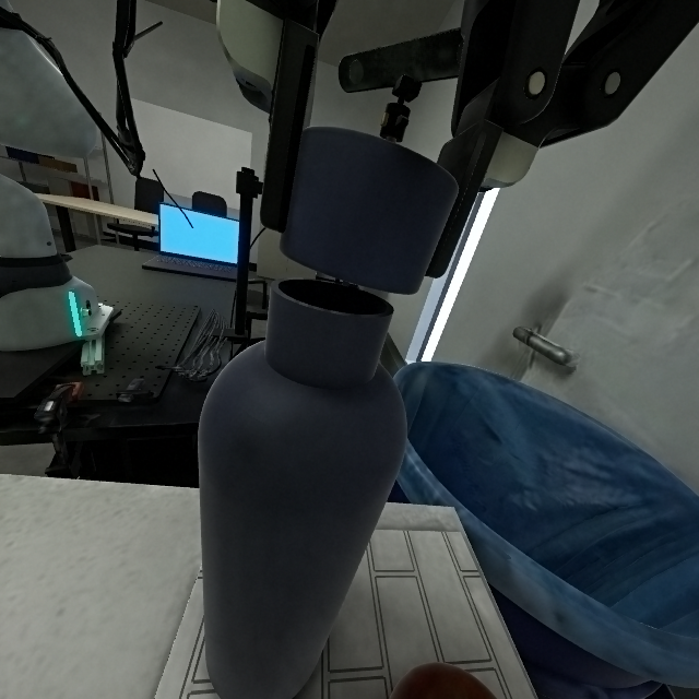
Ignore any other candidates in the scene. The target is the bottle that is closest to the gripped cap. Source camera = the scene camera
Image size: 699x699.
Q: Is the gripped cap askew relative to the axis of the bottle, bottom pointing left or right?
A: left

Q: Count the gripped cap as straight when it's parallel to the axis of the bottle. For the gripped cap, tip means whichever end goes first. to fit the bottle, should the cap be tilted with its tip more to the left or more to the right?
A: right

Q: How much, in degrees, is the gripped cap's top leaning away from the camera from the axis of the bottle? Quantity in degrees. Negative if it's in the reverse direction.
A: +0.4
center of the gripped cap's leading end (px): (349, 270)
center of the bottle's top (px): (334, 294)
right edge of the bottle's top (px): (393, 307)
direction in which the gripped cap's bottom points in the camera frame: [-0.28, 0.87, 0.40]
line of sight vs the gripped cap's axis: 82.5°
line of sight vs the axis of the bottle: 76.4°
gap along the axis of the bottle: 7.1 mm
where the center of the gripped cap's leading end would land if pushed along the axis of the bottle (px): (344, 293)
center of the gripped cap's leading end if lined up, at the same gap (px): (339, 270)
